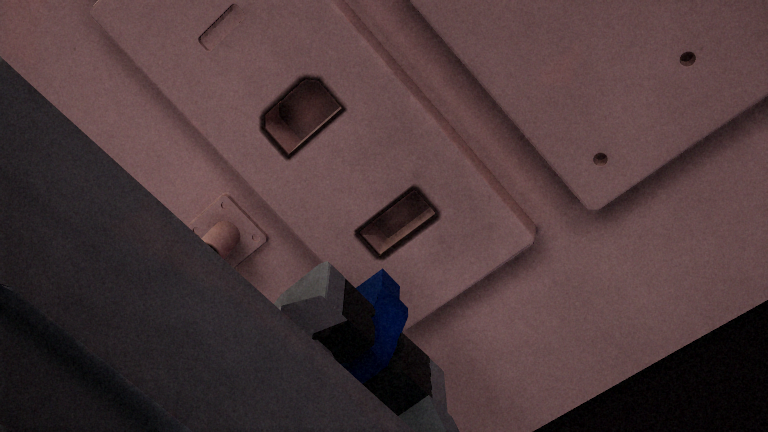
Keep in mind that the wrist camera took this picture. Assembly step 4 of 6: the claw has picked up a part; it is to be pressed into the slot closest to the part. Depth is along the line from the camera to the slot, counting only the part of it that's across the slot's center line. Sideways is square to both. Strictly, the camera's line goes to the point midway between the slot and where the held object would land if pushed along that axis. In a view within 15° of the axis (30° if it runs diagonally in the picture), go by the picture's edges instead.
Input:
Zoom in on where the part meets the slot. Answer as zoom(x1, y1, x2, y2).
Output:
zoom(220, 70, 510, 360)
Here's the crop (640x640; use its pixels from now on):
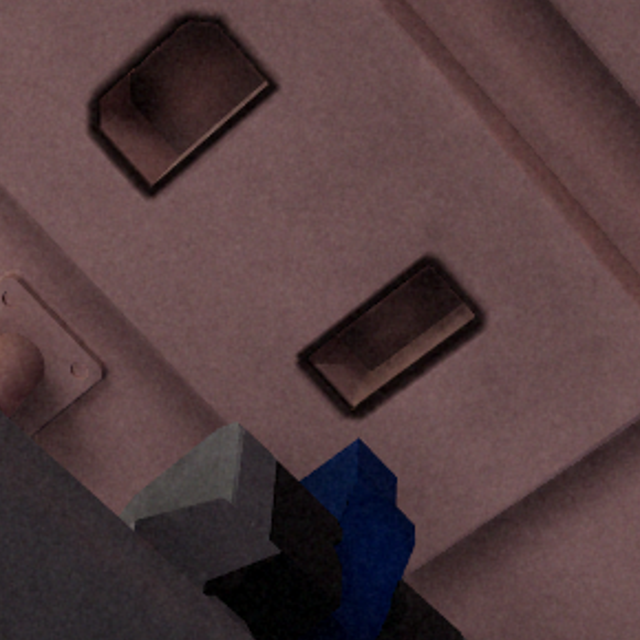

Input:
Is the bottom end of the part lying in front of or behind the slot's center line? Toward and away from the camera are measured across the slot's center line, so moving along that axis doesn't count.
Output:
behind

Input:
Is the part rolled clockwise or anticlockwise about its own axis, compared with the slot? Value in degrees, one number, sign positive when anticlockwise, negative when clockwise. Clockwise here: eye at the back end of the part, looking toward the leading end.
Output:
-1.8

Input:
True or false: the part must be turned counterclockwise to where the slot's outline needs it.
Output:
True

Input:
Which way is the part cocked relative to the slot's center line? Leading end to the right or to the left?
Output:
left

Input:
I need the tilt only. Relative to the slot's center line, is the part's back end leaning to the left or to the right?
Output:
right
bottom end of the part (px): x=315, y=503
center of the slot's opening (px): x=389, y=339
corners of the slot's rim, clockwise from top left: x=303, y=359, x=428, y=263, x=477, y=318, x=351, y=412
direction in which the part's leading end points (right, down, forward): [0.03, -0.46, 0.88]
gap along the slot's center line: 27.4 mm
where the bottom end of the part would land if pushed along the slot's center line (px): x=368, y=390
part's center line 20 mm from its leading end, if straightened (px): x=268, y=603
